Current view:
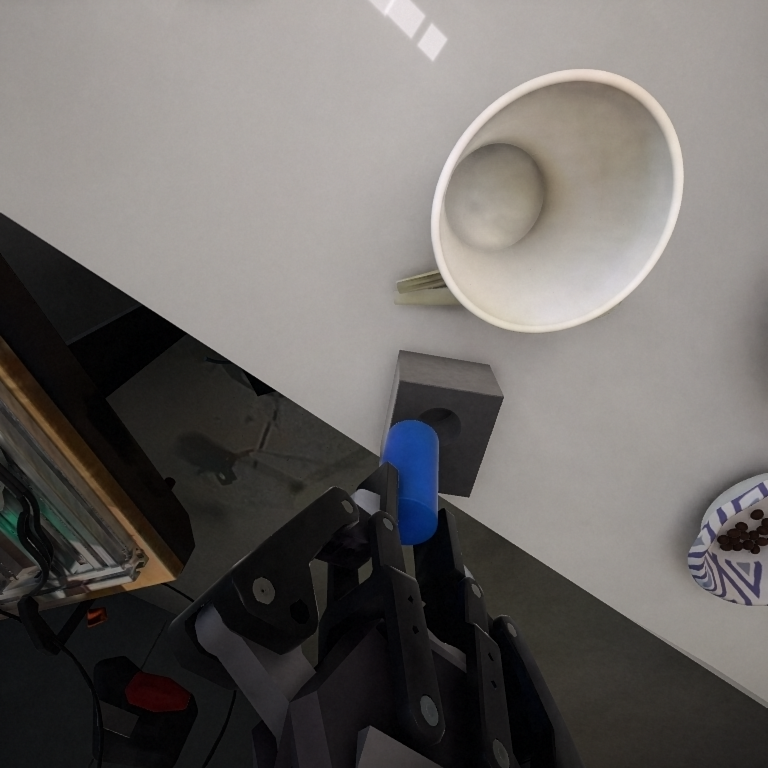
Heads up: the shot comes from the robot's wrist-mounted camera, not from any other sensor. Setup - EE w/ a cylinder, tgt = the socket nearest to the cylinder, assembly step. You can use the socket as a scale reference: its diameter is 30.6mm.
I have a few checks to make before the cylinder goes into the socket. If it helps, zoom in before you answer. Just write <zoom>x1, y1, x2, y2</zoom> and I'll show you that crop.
<zoom>300, 290, 530, 520</zoom>
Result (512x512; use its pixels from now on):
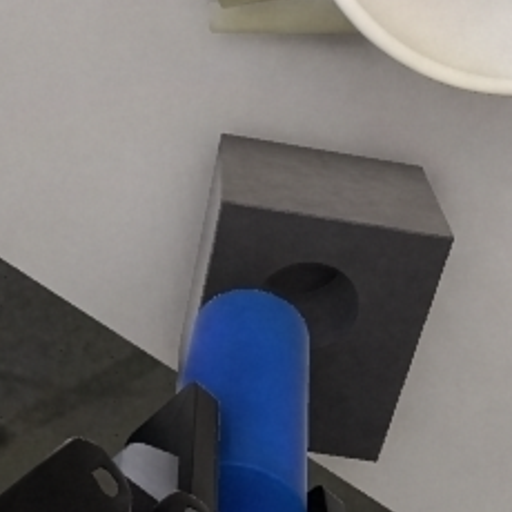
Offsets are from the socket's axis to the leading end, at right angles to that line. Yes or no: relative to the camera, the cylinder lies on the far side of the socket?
No
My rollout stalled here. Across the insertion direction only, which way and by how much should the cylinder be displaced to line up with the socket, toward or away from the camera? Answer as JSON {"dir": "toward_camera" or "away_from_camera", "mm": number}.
{"dir": "away_from_camera", "mm": 15.5}
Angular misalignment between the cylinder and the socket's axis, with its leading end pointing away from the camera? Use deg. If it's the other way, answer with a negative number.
-1
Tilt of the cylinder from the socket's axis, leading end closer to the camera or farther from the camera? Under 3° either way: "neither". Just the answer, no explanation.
neither
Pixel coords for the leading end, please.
(249, 337)
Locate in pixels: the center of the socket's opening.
(306, 306)
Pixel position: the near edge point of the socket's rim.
(302, 262)
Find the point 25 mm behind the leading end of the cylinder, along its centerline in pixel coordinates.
(243, 403)
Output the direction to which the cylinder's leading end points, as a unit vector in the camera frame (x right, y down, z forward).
[0.12, -0.49, 0.87]
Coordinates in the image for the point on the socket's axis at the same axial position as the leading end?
(317, 380)
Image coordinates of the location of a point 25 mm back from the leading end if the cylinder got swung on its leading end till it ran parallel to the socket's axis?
(252, 400)
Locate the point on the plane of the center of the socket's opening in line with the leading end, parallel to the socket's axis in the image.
(246, 266)
